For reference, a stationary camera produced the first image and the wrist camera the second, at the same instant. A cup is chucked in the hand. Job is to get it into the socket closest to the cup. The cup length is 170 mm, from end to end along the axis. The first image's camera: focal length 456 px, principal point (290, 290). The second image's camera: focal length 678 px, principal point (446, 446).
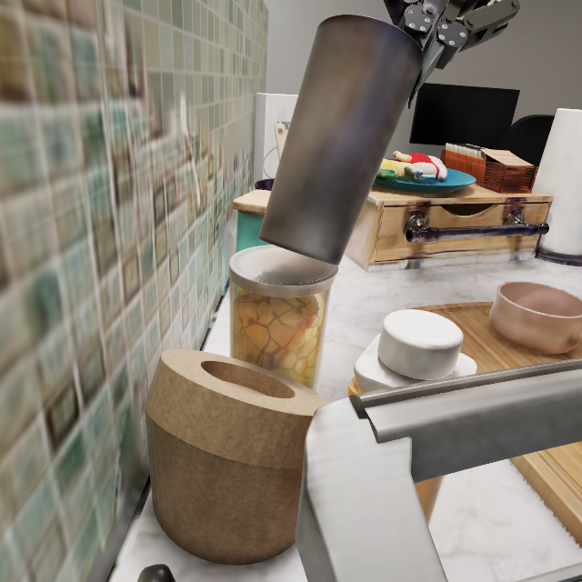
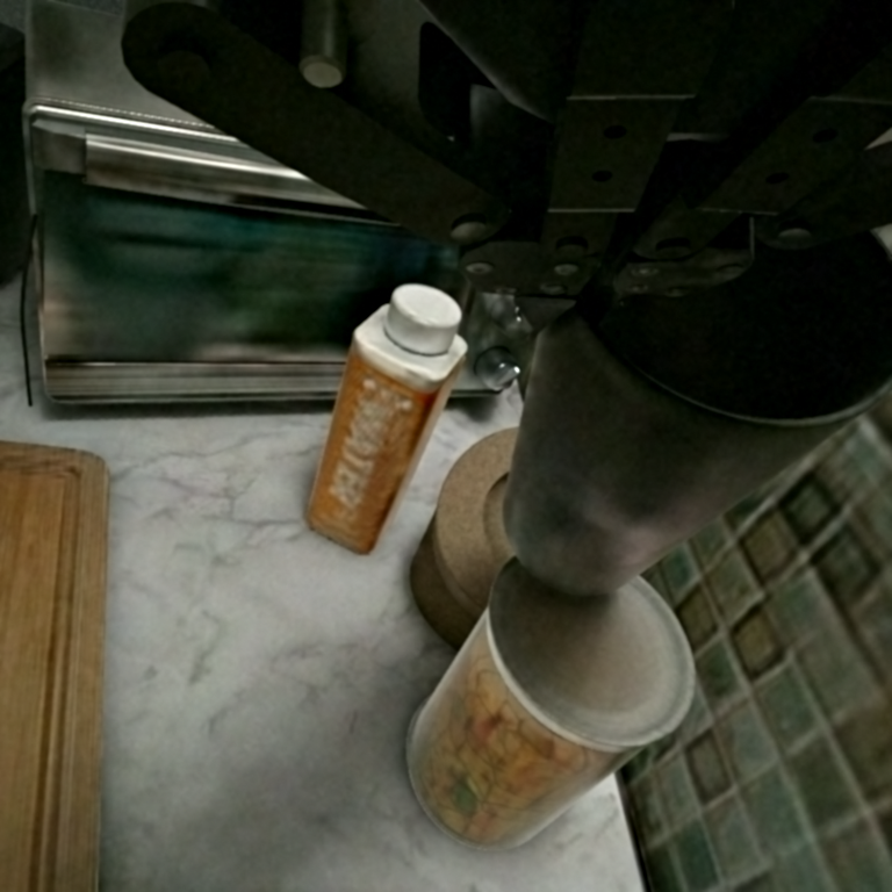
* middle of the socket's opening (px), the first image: (248, 378)
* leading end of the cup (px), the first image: (297, 253)
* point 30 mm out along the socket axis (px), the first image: (261, 340)
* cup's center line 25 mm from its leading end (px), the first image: (307, 224)
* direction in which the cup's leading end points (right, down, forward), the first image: [-0.32, 0.94, 0.08]
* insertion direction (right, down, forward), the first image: [-0.32, 0.95, -0.01]
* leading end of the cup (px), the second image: (575, 520)
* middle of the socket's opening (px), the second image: (541, 521)
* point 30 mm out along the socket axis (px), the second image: (551, 507)
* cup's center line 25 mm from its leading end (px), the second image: (589, 499)
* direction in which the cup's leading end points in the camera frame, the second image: [-0.07, 0.46, 0.88]
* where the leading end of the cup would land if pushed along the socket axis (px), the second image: (533, 568)
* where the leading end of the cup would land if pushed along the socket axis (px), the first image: (257, 373)
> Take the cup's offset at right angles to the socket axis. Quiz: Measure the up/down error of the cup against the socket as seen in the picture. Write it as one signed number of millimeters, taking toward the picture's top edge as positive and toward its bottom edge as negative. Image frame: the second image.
-29 mm
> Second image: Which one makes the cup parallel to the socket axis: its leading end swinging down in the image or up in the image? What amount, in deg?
5° up
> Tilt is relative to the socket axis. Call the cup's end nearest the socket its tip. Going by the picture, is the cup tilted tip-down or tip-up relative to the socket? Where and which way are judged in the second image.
tip-down
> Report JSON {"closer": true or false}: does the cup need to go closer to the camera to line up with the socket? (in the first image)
{"closer": true}
